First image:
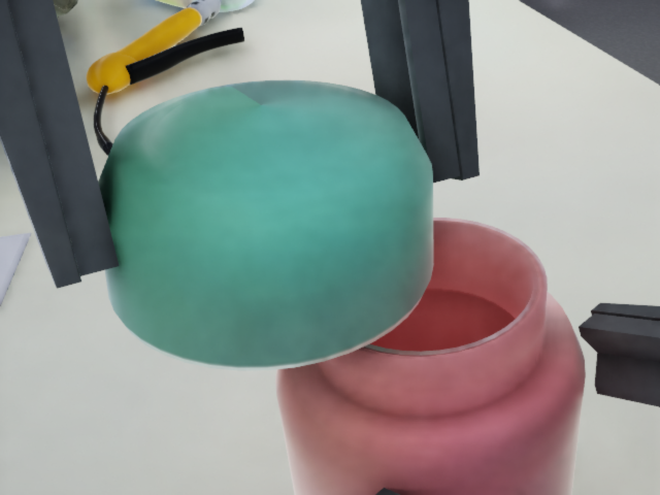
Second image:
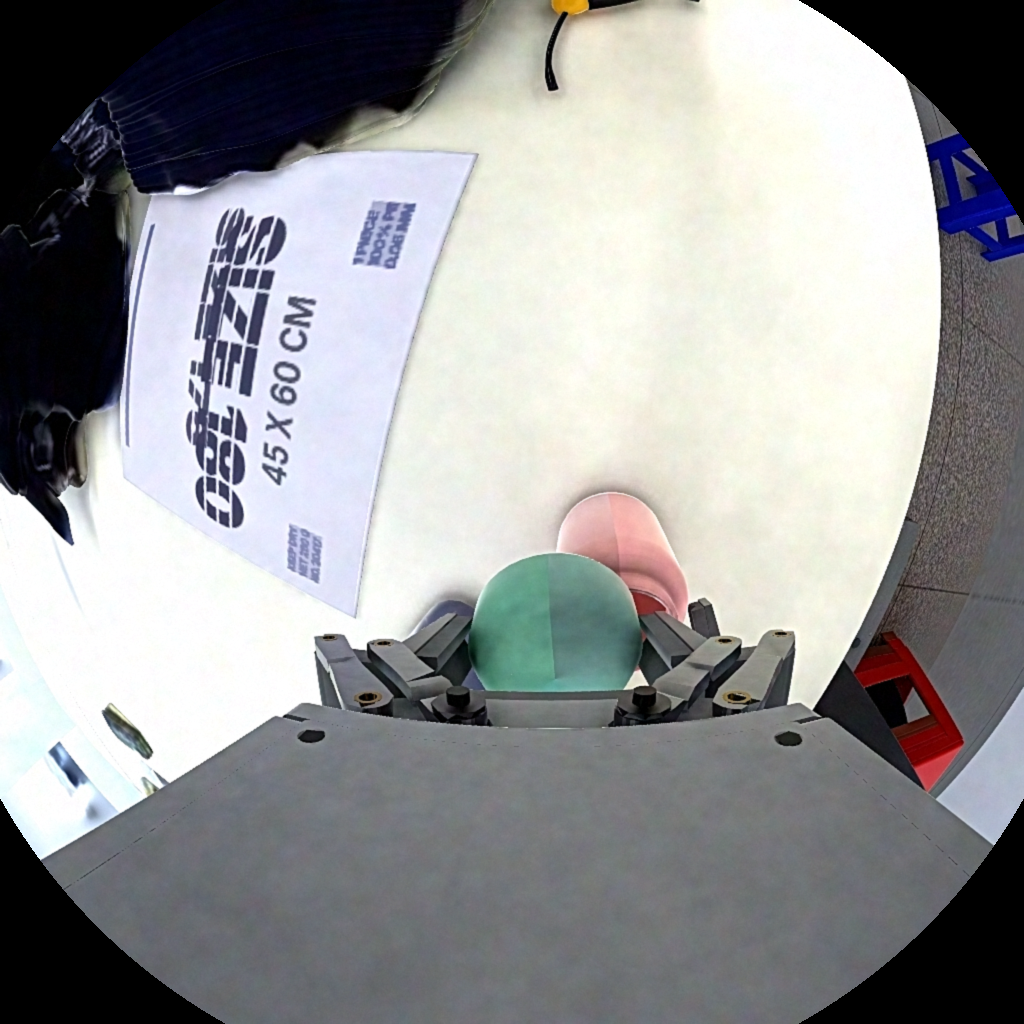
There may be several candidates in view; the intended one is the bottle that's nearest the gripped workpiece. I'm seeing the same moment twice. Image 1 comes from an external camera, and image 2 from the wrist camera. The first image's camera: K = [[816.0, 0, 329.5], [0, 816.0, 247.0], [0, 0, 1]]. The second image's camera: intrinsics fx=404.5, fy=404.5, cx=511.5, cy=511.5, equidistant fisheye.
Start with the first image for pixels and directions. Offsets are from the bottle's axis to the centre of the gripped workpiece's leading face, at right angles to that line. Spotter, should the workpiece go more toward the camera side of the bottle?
No
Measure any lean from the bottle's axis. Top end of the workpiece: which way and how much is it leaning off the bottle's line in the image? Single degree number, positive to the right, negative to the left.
4°
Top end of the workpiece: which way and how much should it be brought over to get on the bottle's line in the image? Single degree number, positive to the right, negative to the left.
-4°
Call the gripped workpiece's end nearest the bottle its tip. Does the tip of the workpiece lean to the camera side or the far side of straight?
It leans to the camera side, by 2°.
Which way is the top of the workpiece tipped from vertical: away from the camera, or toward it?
away
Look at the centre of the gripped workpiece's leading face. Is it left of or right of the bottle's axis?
Left
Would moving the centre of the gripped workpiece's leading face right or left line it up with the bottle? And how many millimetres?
Right, 34.9 mm
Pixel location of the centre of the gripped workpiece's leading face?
(273, 271)
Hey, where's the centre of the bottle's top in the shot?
(424, 280)
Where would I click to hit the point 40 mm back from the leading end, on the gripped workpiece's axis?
(261, 108)
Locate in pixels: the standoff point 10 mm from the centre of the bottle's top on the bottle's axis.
(423, 246)
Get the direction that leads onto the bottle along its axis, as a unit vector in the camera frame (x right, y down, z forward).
[0.09, 0.82, 0.56]
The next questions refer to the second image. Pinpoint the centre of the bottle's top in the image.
(622, 633)
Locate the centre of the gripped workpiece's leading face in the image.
(555, 620)
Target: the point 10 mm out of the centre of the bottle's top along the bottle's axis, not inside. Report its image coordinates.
(623, 646)
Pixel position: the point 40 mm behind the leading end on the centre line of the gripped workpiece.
(555, 677)
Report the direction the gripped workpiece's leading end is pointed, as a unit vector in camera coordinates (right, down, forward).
[0.09, -0.32, 0.94]
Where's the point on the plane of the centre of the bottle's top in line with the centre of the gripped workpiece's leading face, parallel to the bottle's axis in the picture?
(556, 611)
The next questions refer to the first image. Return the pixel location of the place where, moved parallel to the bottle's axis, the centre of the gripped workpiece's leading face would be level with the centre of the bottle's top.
(277, 297)
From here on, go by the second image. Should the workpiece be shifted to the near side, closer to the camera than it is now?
No
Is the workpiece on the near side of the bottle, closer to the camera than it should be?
Yes
